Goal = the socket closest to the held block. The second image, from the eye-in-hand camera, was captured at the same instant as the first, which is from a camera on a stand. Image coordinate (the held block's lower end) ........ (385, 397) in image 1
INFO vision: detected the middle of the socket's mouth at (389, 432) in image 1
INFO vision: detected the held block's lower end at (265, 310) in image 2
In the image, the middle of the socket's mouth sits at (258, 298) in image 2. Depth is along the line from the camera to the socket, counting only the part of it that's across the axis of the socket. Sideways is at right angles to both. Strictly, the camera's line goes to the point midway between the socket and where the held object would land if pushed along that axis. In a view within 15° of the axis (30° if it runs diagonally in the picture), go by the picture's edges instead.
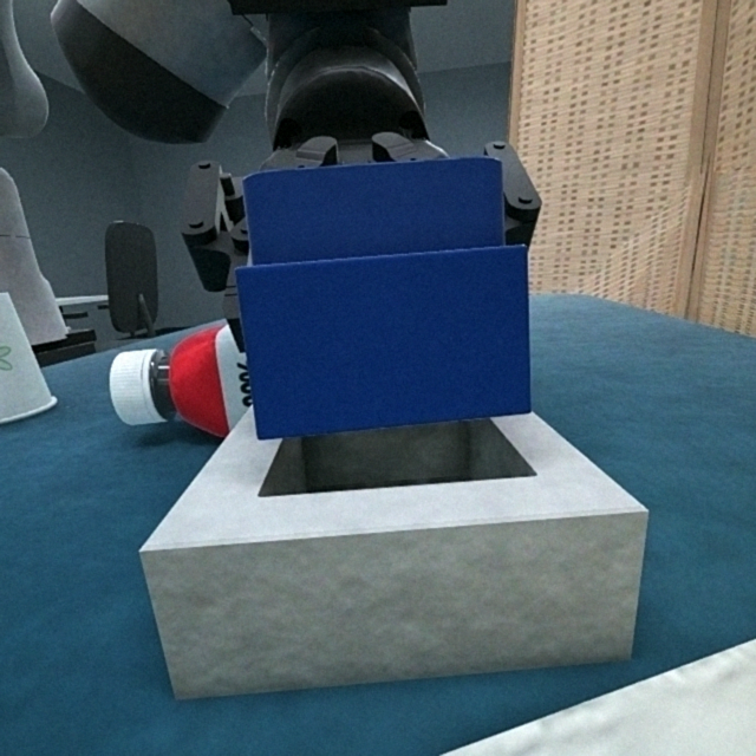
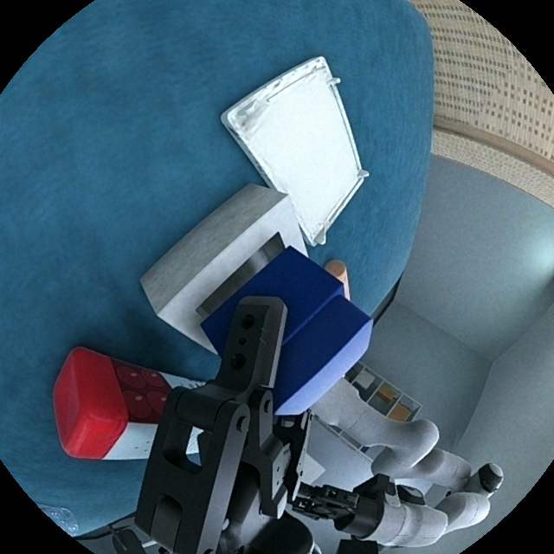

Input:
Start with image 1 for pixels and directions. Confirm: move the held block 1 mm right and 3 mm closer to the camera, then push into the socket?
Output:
No. Swing the held block's back end 5 deg closer to the camera, pivoting on its leading end. Then make that move, and push it straight in.

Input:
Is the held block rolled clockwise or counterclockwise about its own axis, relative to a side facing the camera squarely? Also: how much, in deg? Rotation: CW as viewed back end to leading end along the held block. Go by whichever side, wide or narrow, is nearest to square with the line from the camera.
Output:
4 deg counterclockwise

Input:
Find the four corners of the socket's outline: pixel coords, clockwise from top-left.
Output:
(297, 405), (468, 393), (539, 476), (256, 497)

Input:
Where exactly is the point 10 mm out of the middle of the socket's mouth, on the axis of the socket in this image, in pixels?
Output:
(387, 400)

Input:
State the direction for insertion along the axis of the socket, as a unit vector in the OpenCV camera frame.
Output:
[0.06, 0.96, 0.26]

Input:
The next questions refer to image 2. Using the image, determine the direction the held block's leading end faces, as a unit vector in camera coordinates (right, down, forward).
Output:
[-0.61, -0.53, 0.59]

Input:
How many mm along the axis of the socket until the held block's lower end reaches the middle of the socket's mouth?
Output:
10 mm

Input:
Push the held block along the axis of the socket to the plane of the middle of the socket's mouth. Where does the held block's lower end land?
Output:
(255, 301)

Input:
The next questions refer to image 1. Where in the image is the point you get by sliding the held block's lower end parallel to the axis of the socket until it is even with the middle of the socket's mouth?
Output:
(387, 428)
